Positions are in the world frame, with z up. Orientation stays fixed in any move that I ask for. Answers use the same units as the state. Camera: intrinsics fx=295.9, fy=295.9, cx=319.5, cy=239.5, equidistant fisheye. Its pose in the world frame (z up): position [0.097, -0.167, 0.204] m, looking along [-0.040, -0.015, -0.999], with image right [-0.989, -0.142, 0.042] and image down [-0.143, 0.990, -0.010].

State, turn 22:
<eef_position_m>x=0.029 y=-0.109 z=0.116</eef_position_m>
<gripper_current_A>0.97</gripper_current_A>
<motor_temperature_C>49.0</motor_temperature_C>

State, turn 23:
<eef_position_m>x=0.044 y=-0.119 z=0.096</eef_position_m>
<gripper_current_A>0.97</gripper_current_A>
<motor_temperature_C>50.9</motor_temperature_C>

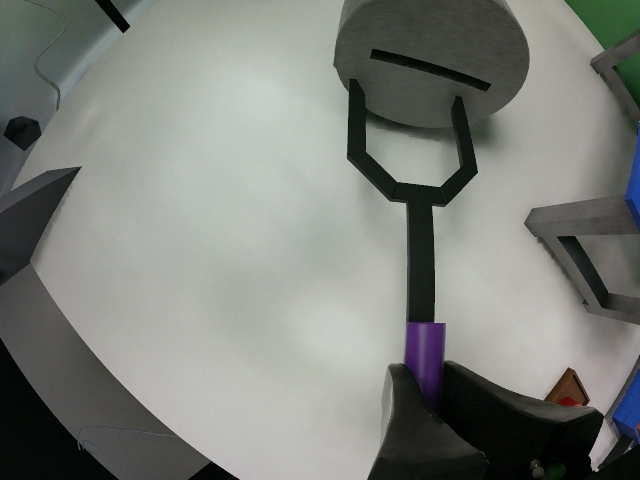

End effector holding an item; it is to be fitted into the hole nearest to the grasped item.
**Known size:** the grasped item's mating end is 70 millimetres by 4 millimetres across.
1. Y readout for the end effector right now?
-0.119
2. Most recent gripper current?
0.97 A
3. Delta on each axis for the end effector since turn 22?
x=0.015 y=-0.010 z=-0.020
